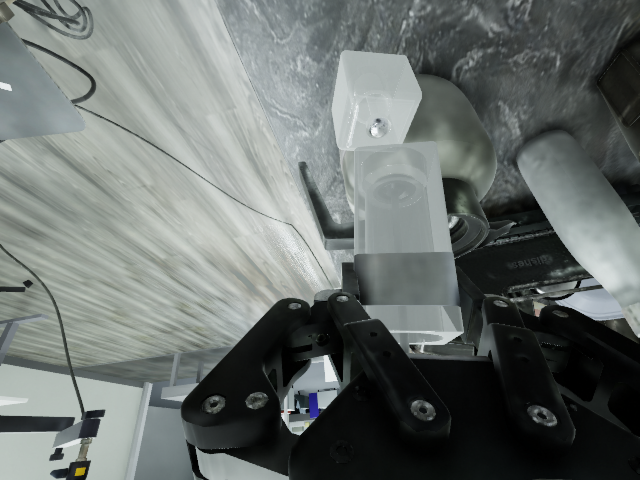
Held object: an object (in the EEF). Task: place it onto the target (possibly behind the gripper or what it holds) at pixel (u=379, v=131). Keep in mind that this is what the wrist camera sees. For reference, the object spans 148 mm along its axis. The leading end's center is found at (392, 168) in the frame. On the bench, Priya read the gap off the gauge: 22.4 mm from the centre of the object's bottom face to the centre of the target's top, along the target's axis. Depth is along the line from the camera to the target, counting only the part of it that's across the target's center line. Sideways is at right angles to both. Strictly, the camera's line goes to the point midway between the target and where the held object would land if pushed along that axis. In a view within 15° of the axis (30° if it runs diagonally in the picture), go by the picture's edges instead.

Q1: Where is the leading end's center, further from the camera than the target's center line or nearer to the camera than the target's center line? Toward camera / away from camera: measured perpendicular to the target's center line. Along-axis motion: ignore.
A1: further
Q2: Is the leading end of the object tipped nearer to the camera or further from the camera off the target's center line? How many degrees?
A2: nearer, 5.2 degrees
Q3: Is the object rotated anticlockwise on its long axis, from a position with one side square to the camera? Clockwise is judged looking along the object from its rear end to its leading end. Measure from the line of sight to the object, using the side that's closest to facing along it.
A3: no
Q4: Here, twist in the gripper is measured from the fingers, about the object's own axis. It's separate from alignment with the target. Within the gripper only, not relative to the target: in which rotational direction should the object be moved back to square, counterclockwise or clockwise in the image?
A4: Clockwise
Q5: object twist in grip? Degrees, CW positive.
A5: -6.9°
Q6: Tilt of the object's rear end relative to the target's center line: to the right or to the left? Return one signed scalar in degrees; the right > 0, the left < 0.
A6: -9.2
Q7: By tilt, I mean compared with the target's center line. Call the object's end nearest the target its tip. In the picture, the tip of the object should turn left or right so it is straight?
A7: left
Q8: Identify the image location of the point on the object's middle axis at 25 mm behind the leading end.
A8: (395, 202)
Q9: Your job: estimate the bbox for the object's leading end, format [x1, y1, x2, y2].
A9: [353, 139, 437, 191]
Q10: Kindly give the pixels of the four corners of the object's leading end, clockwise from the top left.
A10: (353, 146), (437, 139), (426, 187), (358, 191)
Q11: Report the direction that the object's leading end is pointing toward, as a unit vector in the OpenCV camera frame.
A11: [0.04, -0.91, 0.42]
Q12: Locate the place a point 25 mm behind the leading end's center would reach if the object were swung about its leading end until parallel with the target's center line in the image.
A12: (401, 198)
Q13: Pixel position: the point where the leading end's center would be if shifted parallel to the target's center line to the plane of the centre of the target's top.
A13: (386, 144)
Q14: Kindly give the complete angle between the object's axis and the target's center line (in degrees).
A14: 10.5 degrees
